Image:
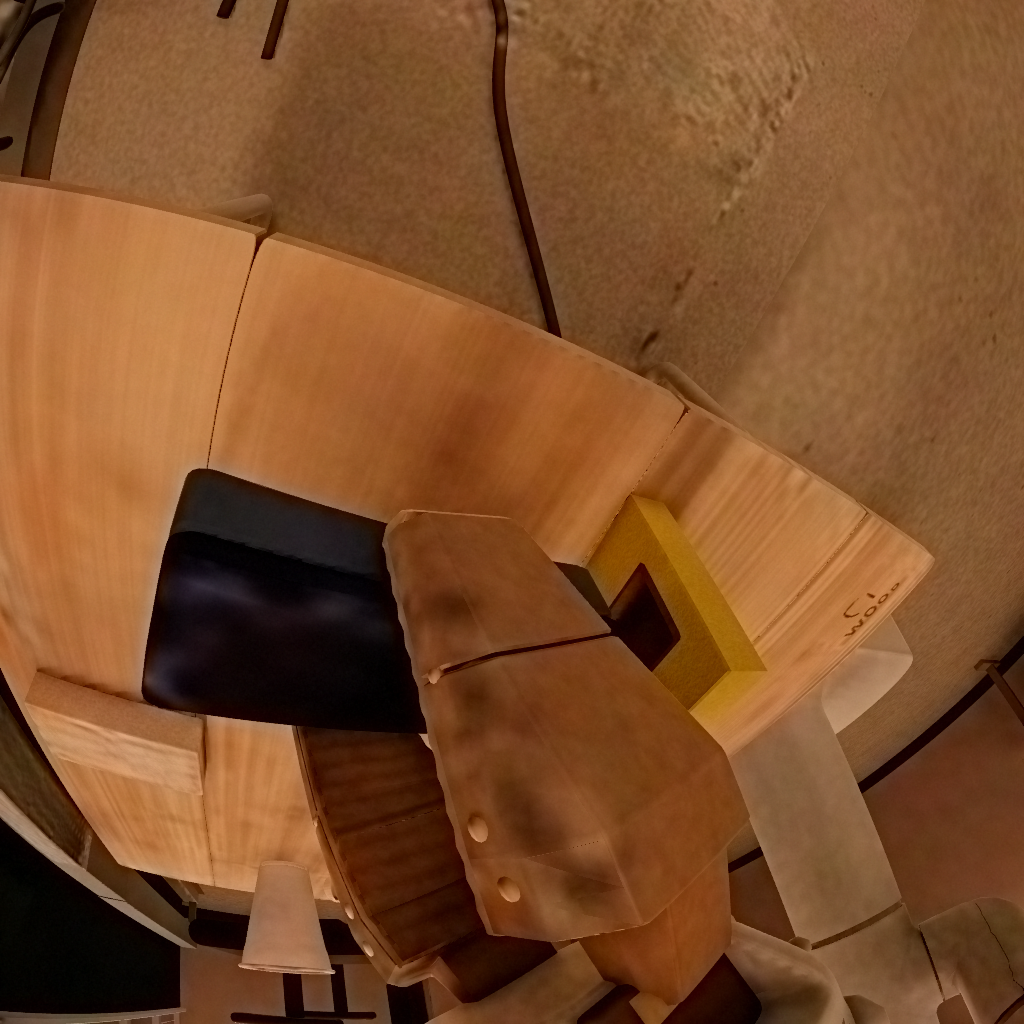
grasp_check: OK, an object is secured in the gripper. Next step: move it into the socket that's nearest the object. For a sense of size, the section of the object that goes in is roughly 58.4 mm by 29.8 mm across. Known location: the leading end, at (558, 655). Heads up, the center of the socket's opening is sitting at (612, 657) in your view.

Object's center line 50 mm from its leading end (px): (425, 640)
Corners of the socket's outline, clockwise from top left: (639, 569), (674, 639), (586, 736), (566, 670)
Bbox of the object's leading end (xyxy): [503, 568, 628, 733]
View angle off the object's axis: 49°
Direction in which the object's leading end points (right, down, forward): [0.81, 0.24, 0.54]
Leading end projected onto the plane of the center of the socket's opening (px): (626, 660)
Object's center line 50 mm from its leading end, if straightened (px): (413, 640)

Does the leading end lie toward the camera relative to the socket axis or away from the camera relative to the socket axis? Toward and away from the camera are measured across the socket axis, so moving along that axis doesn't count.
Toward

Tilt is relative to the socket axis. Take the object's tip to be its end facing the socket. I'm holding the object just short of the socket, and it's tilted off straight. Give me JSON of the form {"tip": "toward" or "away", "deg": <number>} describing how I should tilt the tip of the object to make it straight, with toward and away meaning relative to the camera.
{"tip": "toward", "deg": 12}

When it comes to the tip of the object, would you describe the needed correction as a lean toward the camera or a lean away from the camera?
Toward

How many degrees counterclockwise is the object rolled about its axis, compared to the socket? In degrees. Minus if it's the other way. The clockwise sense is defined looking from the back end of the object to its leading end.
0

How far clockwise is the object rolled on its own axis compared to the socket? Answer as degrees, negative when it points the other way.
0
